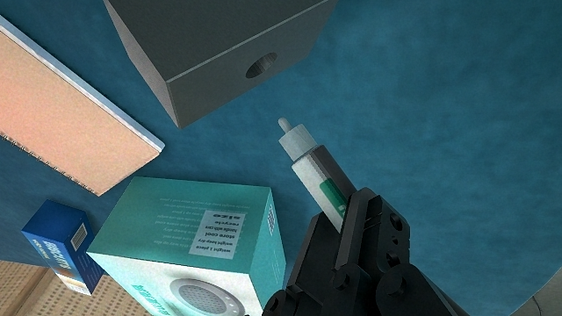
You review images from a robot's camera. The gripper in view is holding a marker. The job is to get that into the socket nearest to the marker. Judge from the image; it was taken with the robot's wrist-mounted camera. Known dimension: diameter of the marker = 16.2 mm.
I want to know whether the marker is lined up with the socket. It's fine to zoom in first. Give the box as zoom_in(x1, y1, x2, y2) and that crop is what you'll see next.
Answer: zoom_in(150, 30, 410, 290)
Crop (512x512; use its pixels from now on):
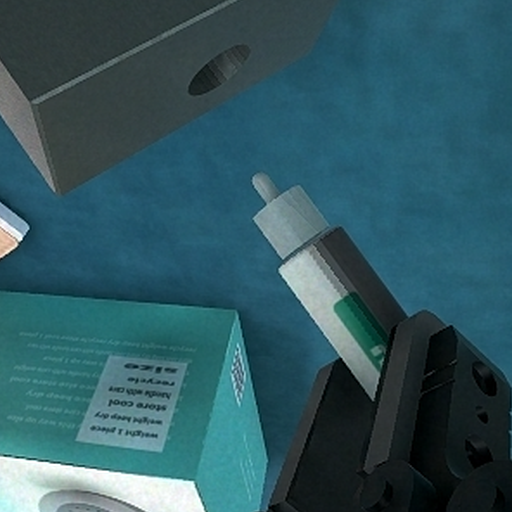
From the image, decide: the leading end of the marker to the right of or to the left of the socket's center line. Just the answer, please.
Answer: left
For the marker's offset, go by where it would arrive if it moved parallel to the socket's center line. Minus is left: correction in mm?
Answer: 6.8 mm
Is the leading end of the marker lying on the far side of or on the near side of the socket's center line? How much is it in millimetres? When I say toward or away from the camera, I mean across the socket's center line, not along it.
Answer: near side, 7.9 mm
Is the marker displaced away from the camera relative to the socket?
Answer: No
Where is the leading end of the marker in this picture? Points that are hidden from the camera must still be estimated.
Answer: [255, 174]
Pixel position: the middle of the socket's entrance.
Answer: [219, 70]
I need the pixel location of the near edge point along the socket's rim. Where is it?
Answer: [212, 59]
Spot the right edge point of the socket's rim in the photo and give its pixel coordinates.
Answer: [250, 47]
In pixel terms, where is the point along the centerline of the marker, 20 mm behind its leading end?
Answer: [311, 250]
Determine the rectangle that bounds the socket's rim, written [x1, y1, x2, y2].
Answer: [187, 44, 250, 96]
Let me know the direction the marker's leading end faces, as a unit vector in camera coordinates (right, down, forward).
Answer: [-0.58, -0.81, 0.07]
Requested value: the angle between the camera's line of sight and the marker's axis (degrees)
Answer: 79.7°
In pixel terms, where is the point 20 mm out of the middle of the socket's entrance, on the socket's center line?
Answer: [270, 141]
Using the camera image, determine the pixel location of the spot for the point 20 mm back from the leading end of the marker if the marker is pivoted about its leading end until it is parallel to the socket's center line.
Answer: [310, 250]
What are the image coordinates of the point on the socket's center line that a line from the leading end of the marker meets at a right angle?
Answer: [284, 160]
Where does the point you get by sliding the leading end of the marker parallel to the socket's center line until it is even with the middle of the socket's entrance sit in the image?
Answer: [187, 79]
